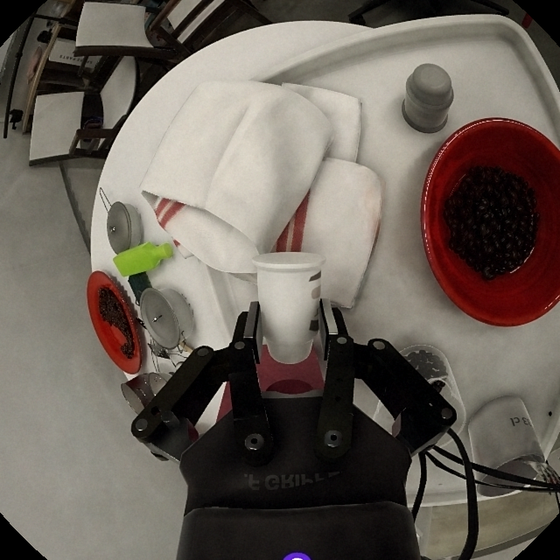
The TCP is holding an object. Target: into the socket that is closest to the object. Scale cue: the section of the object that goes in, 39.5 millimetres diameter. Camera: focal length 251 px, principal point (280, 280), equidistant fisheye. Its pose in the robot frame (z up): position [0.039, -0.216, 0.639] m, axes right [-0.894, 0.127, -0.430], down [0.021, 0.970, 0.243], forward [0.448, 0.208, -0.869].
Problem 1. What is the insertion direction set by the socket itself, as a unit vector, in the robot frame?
[0.09, 1.00, 0.00]
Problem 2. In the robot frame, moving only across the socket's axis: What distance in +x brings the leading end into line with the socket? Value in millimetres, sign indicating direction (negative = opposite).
5.2
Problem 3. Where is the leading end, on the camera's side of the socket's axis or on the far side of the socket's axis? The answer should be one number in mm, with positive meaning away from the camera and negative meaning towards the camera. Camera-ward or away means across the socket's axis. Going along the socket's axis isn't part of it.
-10.6
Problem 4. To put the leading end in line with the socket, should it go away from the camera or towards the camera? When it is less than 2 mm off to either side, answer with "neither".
away
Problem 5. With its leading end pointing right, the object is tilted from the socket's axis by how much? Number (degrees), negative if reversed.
-1
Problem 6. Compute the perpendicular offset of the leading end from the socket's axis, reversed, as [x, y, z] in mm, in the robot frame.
[5.2, -0.5, -9.2]
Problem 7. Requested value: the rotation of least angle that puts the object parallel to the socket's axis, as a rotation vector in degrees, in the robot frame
[-1, 0, 1]
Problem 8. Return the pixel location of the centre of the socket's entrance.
(289, 394)
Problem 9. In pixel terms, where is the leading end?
(289, 356)
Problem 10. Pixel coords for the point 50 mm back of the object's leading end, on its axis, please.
(289, 289)
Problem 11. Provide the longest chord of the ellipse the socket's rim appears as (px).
51 px
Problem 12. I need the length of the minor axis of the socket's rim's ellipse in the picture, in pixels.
32 px
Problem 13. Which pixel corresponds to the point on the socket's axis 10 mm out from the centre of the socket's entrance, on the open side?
(289, 384)
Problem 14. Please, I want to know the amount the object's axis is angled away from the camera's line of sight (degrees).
58°
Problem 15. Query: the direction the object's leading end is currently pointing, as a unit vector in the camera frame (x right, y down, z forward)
[0.02, 0.97, 0.25]
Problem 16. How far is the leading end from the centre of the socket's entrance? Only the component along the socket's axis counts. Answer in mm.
44.6 mm
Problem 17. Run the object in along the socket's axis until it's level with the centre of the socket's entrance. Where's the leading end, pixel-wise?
(291, 402)
